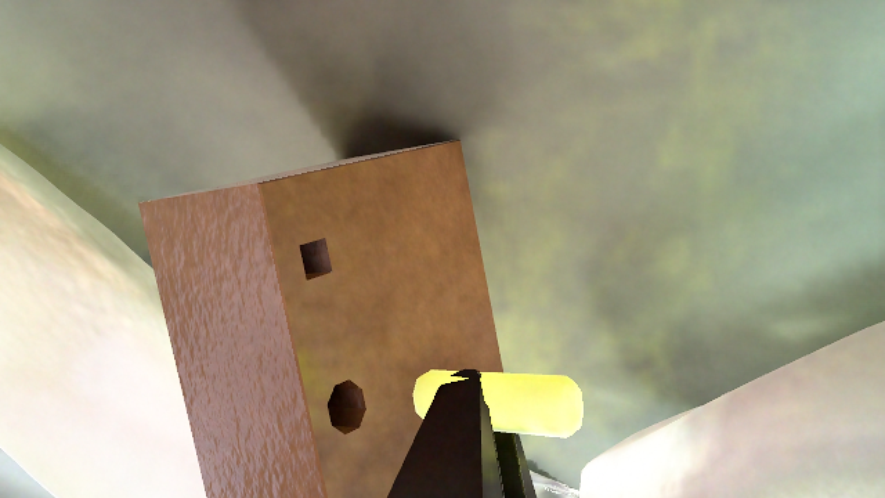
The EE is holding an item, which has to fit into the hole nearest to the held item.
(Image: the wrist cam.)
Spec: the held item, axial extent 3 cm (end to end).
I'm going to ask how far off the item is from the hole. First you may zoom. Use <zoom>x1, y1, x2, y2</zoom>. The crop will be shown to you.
<zoom>270, 108, 660, 498</zoom>
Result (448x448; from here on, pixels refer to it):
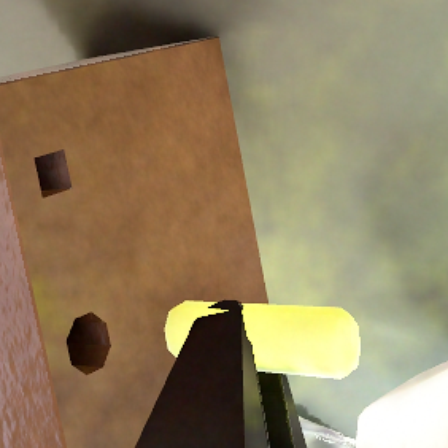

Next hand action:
Move the item 2.5 mm toward the bottom of the picture and 0.6 mm nearer to the camera. Then slide it straight in.
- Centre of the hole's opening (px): (89, 343)
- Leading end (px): (176, 331)
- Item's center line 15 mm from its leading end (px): (260, 336)
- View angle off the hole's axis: 44°
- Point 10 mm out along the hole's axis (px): (136, 346)
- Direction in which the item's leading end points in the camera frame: [-0.76, 0.05, 0.65]
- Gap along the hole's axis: 17.2 mm
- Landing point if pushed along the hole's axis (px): (93, 326)
